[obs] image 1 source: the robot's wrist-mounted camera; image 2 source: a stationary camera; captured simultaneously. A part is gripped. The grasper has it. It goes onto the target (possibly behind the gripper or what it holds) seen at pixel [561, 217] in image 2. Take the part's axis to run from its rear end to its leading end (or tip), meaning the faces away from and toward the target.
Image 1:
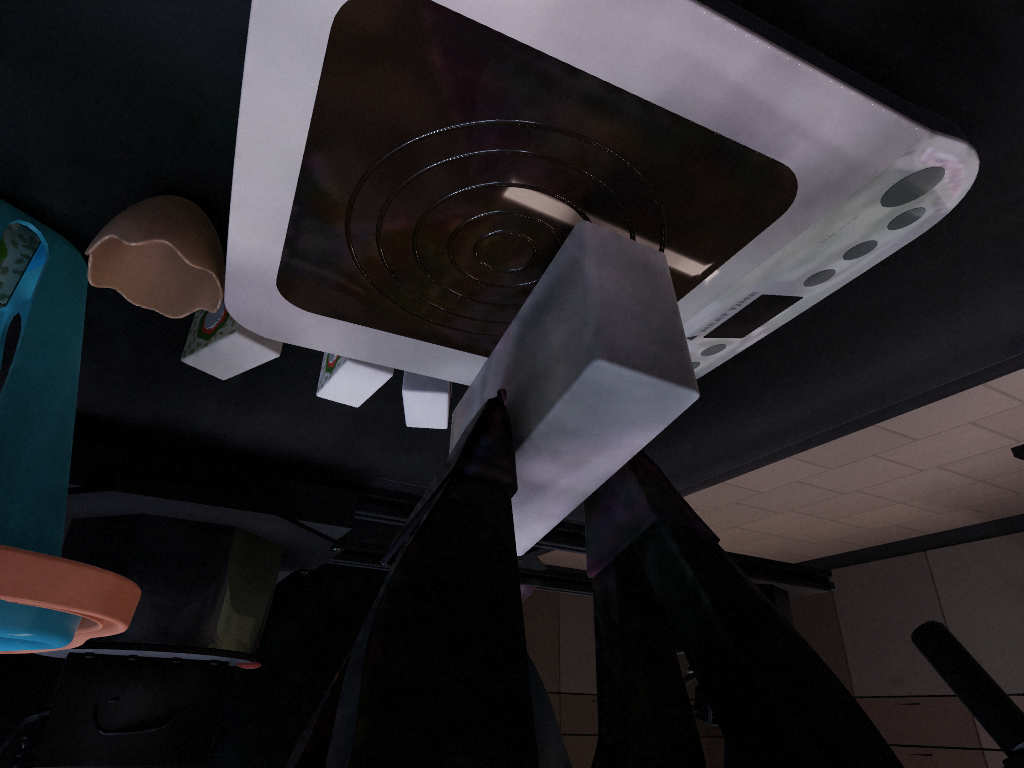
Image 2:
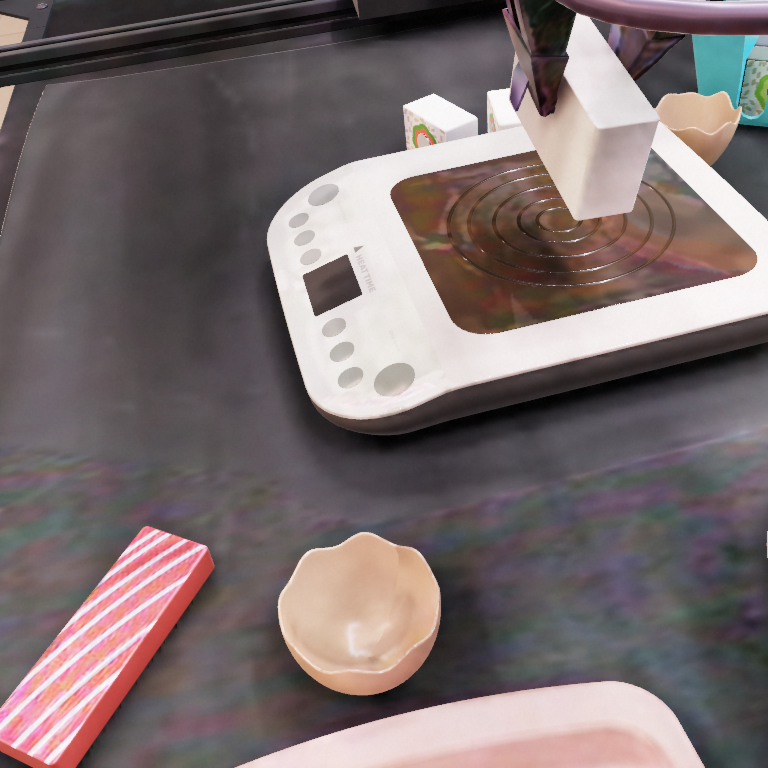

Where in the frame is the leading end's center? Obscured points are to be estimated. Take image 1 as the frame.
(544, 344)
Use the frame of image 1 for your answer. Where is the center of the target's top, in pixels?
(499, 254)
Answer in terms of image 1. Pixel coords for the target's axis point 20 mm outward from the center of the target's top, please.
(497, 313)
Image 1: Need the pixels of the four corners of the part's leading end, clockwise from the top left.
(579, 216), (668, 253), (520, 433), (450, 413)
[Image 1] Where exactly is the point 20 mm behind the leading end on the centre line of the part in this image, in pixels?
(547, 413)
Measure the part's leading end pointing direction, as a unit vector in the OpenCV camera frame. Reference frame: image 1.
[0.00, -0.77, 0.64]
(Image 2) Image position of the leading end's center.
(566, 152)
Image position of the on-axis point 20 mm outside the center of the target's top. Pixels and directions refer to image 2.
(562, 171)
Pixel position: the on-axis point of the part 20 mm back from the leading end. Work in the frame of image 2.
(577, 103)
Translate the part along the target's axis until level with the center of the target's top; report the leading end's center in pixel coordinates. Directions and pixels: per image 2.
(563, 241)
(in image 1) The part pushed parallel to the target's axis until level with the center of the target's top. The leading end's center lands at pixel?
(544, 224)
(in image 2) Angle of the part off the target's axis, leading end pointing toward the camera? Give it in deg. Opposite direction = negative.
-9
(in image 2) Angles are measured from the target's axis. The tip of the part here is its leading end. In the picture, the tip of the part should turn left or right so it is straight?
right
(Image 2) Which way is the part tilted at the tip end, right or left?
Left
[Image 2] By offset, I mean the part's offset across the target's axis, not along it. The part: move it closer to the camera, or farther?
Farther
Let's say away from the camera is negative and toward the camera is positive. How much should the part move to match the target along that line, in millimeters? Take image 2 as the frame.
-16.9 mm
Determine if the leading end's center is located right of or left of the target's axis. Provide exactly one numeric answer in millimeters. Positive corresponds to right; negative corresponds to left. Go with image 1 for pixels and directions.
11.8
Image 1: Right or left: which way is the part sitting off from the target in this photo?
right
